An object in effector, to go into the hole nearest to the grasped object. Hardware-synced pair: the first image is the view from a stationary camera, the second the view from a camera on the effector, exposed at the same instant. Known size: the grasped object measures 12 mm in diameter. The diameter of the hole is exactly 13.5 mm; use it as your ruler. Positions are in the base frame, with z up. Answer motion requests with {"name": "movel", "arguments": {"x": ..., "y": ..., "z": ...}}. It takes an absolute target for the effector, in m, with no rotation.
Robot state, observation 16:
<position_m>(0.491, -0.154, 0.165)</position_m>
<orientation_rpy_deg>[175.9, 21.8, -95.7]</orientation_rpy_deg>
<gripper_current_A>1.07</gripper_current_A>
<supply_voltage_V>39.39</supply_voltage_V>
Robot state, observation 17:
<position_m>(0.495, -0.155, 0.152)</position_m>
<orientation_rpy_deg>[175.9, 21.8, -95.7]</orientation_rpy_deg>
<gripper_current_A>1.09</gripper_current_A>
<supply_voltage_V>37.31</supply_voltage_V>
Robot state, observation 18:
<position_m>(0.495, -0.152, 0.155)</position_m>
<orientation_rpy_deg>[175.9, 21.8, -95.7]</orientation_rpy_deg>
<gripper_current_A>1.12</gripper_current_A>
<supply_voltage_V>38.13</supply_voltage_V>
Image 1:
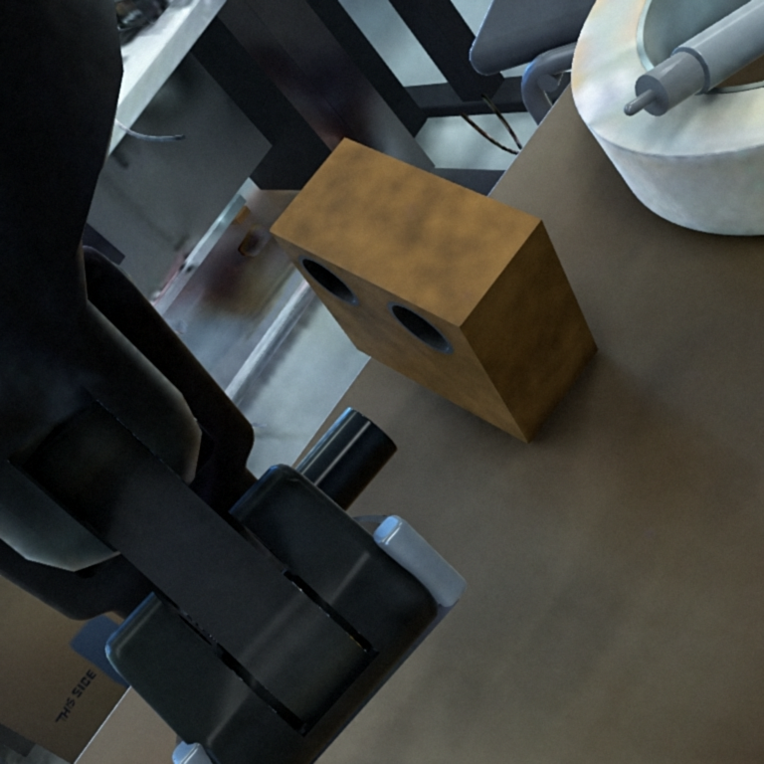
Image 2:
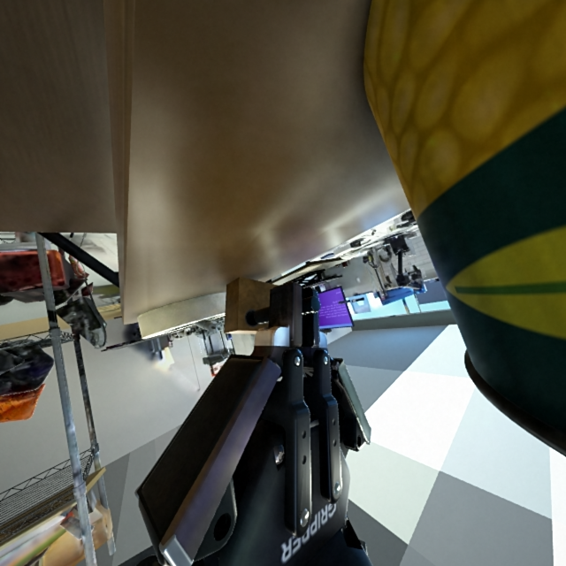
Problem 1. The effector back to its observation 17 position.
{"name": "movel", "arguments": {"x": 0.495, "y": -0.155, "z": 0.152}}
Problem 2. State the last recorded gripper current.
1.12 A
